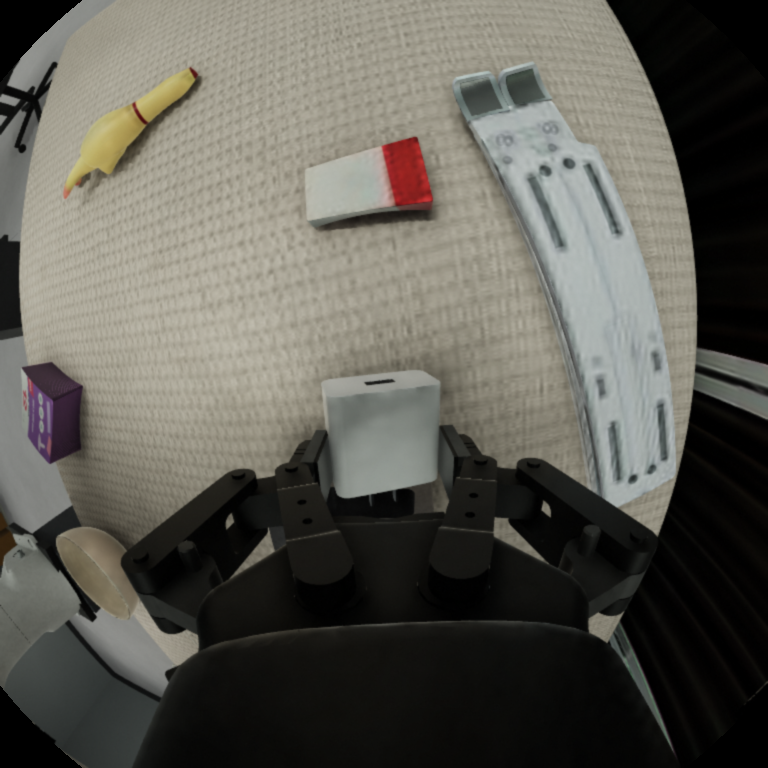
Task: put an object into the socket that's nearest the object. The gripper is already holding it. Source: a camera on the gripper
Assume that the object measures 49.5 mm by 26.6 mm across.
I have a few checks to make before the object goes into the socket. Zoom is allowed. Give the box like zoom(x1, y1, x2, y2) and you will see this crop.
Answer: zoom(300, 310, 580, 590)
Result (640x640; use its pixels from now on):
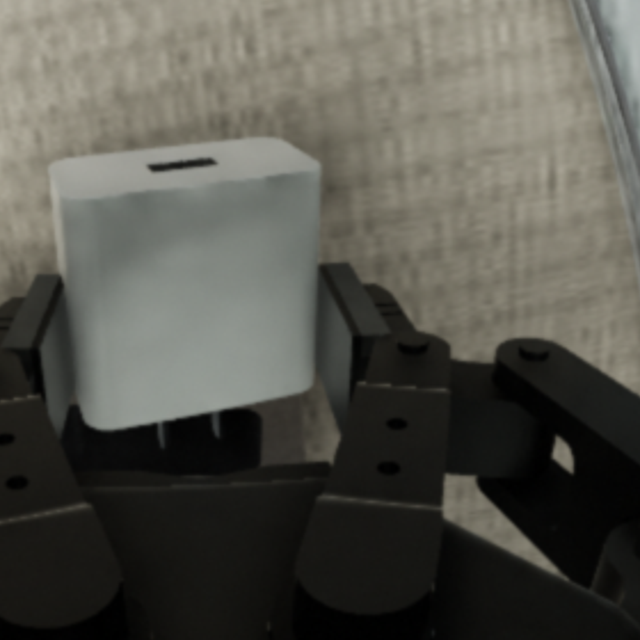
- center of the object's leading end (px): (191, 441)
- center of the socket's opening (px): (149, 438)
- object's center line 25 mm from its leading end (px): (187, 346)
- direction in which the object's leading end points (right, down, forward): [0.03, 0.96, 0.29]
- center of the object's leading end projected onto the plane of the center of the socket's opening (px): (192, 443)

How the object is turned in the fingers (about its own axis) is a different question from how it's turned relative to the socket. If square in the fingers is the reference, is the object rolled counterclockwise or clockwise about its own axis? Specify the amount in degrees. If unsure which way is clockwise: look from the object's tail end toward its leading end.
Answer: 15° counterclockwise

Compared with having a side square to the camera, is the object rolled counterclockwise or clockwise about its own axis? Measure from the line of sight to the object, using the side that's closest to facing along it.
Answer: counterclockwise

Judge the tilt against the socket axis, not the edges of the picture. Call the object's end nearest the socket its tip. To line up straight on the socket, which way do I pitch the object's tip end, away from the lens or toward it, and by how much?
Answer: Toward the lens, 4°

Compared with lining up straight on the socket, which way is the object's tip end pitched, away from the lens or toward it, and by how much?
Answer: Away from the lens, 4°

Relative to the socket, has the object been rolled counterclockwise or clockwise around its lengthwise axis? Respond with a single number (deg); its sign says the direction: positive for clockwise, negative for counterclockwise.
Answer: -22

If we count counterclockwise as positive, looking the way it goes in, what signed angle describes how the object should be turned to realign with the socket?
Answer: -22°

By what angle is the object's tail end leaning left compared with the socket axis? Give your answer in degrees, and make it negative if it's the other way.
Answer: 0
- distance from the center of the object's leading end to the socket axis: 0.010 m
